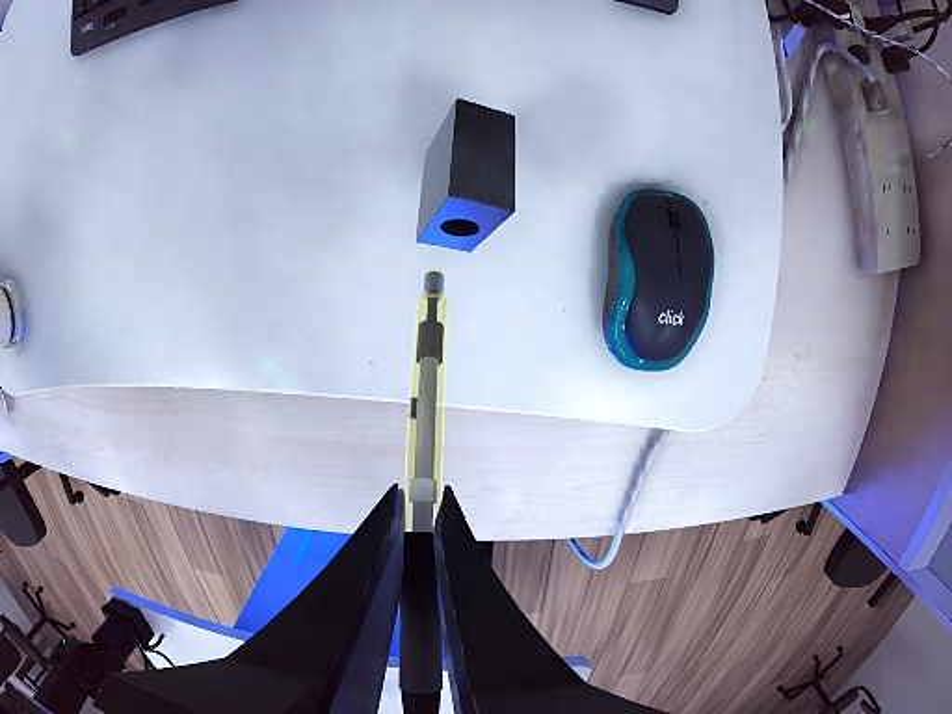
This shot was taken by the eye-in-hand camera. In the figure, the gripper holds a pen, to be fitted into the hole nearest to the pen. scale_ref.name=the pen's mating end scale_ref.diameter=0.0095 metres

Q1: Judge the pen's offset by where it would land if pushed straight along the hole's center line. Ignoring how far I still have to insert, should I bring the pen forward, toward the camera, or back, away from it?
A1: I should bring it back.
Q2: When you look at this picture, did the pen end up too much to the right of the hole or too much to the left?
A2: left
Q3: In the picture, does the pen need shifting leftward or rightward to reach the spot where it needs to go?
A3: It needs shifting rightward.
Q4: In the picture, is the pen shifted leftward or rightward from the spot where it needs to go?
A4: It's shifted leftward.
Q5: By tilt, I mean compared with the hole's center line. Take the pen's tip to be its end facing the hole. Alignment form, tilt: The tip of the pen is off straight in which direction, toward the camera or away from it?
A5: The tip is off straight by 18° away from the camera.
